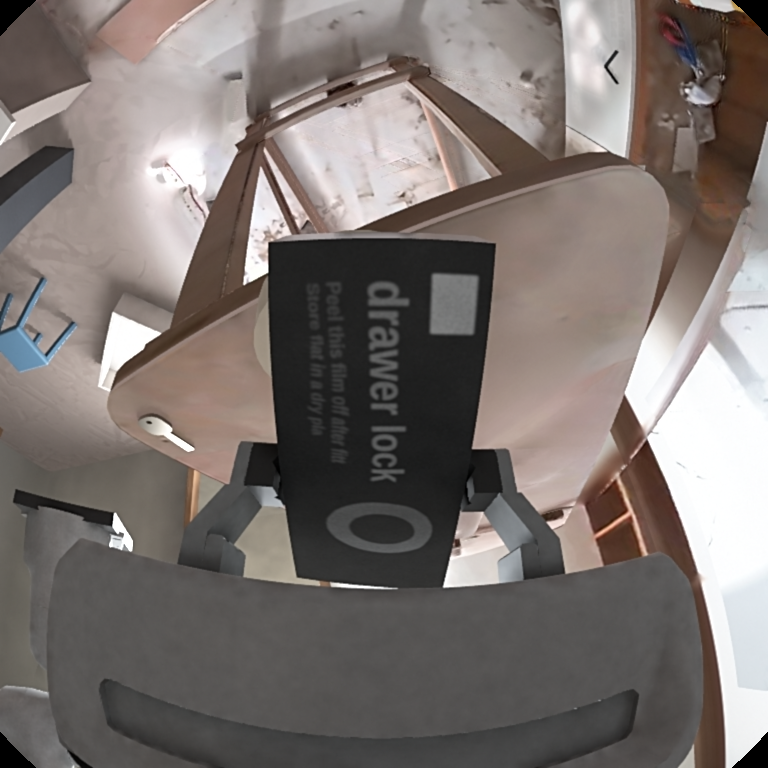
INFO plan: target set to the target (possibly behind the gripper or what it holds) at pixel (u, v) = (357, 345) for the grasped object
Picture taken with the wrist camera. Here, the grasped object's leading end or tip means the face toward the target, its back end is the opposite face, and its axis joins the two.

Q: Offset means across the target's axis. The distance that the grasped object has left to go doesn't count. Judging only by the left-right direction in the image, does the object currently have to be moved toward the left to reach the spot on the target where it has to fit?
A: No
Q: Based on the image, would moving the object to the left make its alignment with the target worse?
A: Yes
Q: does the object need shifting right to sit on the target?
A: yes
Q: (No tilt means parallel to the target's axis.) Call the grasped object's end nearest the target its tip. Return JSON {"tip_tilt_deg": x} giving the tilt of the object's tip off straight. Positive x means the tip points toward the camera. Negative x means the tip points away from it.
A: {"tip_tilt_deg": -26}
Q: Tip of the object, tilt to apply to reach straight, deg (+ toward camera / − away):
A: 26°
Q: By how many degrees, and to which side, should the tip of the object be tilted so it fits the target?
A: 6° to the left
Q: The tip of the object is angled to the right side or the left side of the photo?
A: It is angled to the right side.
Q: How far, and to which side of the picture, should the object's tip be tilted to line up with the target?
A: 6° to the left
